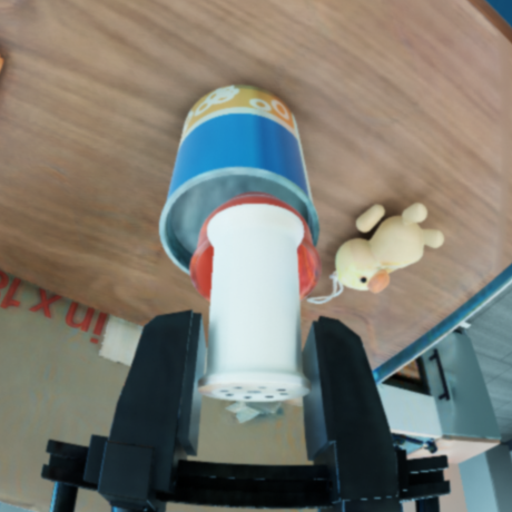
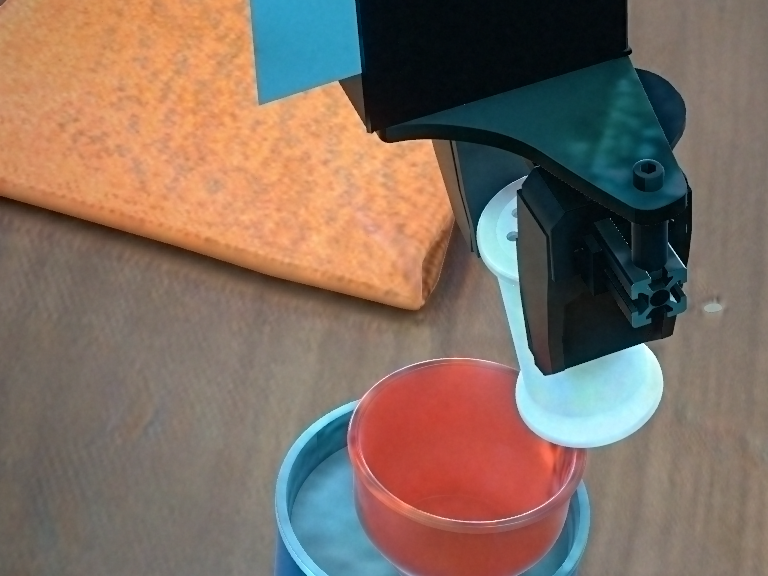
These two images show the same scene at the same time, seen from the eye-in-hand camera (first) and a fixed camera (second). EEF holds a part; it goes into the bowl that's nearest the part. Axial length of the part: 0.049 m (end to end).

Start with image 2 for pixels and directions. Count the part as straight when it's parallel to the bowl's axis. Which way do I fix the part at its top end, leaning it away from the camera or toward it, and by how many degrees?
Away from the camera, 7.6°

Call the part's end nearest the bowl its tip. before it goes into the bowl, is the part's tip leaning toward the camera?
no

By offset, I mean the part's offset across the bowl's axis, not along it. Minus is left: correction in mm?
-22.2 mm

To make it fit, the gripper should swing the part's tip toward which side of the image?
Left

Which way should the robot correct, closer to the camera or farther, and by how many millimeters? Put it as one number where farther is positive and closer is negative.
-13.9 mm
